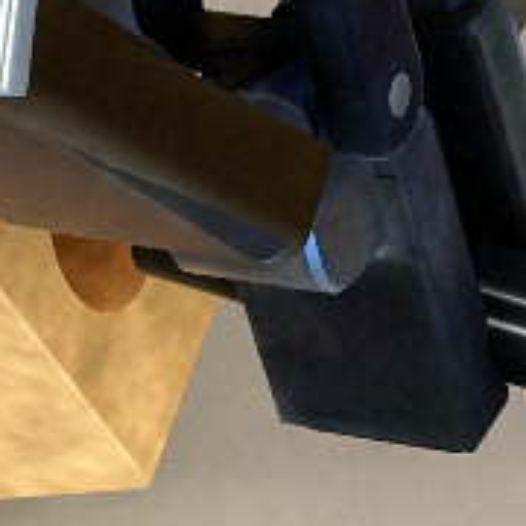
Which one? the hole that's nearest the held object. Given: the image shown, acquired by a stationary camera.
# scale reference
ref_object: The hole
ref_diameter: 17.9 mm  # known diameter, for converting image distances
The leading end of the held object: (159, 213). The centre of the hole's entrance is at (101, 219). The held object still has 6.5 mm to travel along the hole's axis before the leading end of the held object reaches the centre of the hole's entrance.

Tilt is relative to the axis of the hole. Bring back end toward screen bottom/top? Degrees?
Toward screen top, 19.7°
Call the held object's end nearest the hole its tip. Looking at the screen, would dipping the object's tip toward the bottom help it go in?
Yes
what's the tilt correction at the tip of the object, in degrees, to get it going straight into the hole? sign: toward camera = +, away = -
-6.3°
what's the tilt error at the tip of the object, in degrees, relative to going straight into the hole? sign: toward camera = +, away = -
+6.3°
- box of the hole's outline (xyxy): [49, 125, 153, 313]
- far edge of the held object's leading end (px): (188, 208)
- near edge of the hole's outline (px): (49, 224)
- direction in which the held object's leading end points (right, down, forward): [-0.88, -0.27, 0.40]
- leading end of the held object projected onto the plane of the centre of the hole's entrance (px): (102, 219)
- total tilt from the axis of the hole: 20.6°
